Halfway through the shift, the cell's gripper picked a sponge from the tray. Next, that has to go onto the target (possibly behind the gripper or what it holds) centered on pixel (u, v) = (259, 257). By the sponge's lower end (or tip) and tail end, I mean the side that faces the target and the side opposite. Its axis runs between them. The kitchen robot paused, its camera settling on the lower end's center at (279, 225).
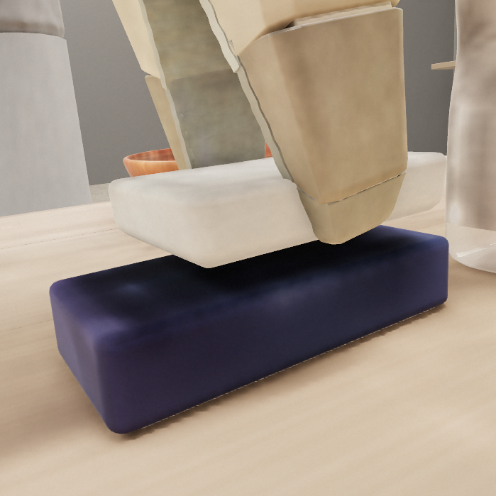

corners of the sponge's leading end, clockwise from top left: (124, 237), (321, 197), (436, 212), (206, 273)

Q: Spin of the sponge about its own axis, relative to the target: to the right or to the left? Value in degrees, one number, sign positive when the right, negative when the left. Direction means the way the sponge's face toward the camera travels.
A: 0

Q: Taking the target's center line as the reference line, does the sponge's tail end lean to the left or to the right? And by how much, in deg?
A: 0°
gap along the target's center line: 11.3 mm

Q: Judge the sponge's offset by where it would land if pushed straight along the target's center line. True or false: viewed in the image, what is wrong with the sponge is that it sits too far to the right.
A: True

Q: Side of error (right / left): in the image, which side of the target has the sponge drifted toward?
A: Right
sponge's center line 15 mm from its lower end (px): (277, 181)

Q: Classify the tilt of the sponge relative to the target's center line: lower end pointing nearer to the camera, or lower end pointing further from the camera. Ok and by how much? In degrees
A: 0°
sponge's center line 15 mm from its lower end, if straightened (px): (277, 180)
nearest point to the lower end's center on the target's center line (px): (257, 225)
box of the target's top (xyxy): [42, 215, 455, 342]
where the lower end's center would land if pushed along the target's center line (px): (281, 257)
